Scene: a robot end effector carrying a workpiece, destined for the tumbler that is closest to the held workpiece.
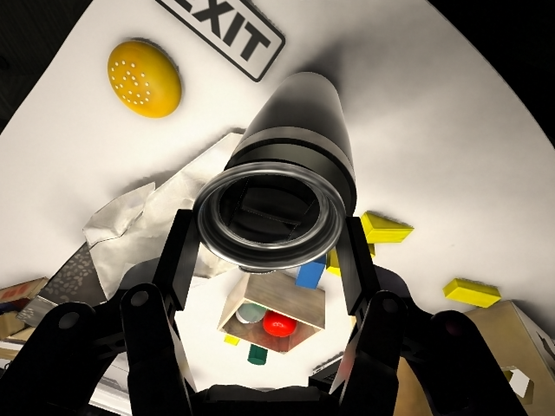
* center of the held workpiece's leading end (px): (269, 210)
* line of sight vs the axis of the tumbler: 40°
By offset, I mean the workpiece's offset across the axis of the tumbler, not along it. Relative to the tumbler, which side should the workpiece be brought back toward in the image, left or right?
Right
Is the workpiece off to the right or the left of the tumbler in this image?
The left
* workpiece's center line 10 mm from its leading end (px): (269, 226)
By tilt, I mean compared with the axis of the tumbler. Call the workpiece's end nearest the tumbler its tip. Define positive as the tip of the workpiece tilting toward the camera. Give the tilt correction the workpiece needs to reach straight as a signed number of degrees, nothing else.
-3
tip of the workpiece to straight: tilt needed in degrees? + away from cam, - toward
+3°
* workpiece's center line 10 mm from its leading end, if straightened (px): (265, 224)
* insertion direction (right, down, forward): [0.15, -0.64, 0.75]
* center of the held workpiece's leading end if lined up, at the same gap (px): (283, 213)
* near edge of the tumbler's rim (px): (300, 145)
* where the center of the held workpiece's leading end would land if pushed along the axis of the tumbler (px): (272, 199)
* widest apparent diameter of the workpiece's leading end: 131 px
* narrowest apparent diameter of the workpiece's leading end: 93 px
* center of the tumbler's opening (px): (286, 201)
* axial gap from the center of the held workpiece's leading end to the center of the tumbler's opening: 9.3 mm
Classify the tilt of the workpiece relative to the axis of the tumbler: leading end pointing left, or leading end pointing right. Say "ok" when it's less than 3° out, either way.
left
